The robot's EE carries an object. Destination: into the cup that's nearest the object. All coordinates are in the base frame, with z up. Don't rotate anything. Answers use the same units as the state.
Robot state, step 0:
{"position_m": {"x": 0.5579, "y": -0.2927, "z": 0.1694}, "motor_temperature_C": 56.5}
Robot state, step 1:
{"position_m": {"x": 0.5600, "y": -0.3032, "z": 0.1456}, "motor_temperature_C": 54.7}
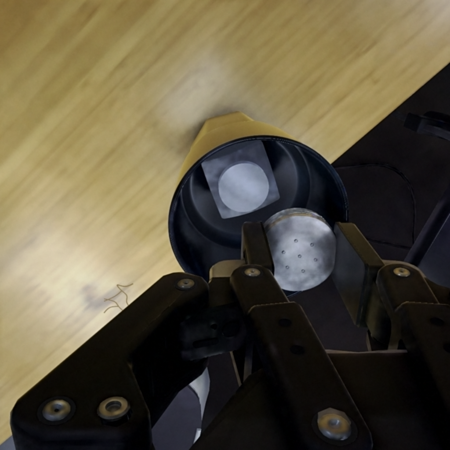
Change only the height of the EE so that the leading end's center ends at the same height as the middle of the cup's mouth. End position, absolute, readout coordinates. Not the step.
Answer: {"x": 0.5600, "y": -0.3032, "z": 0.1262}
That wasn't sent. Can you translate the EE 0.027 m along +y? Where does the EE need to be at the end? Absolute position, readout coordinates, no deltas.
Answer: {"x": 0.5600, "y": -0.2762, "z": 0.1456}
